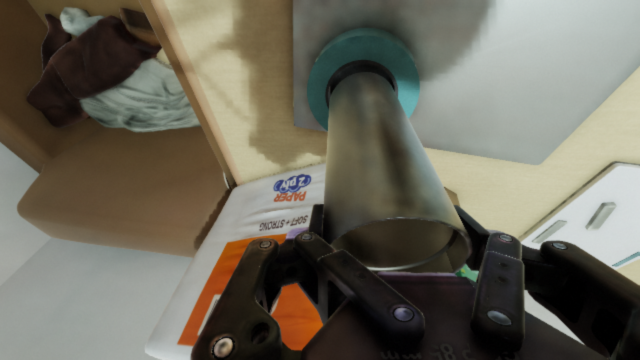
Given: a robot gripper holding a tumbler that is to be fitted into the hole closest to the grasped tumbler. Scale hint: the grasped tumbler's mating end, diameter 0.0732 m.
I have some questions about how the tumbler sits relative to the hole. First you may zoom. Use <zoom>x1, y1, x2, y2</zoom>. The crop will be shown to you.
<zoom>180, 10, 500, 330</zoom>
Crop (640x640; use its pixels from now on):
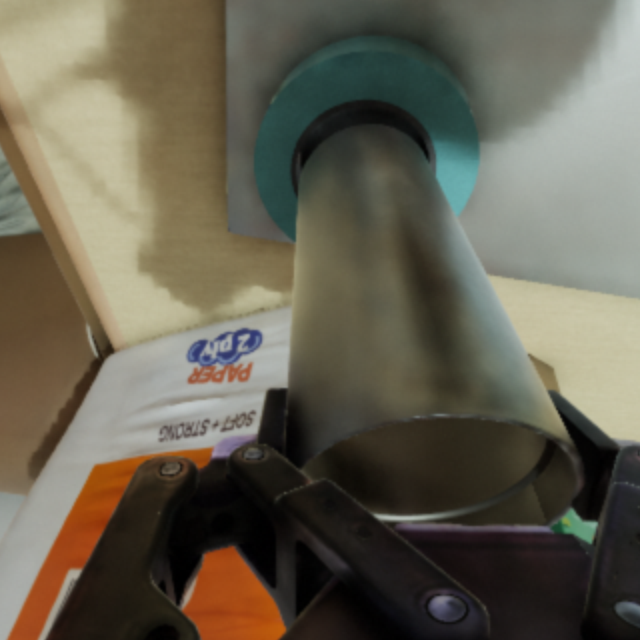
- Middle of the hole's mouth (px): (361, 174)
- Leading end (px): (363, 189)
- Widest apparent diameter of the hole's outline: 134 px
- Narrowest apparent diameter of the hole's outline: 124 px
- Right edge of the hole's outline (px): (429, 178)
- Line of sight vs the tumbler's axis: 27 deg
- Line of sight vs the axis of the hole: 27 deg
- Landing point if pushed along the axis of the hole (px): (363, 181)
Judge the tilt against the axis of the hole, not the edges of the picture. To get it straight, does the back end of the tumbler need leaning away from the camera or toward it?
Away from the camera
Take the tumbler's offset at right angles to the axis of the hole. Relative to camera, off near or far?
Far
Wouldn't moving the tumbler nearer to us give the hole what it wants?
Yes
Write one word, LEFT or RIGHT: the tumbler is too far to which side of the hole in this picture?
RIGHT
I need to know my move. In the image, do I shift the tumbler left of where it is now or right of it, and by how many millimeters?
Left of it, 1.7 mm
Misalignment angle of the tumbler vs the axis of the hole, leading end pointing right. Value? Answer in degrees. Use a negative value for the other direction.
-8
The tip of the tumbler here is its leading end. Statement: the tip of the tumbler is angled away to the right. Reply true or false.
false
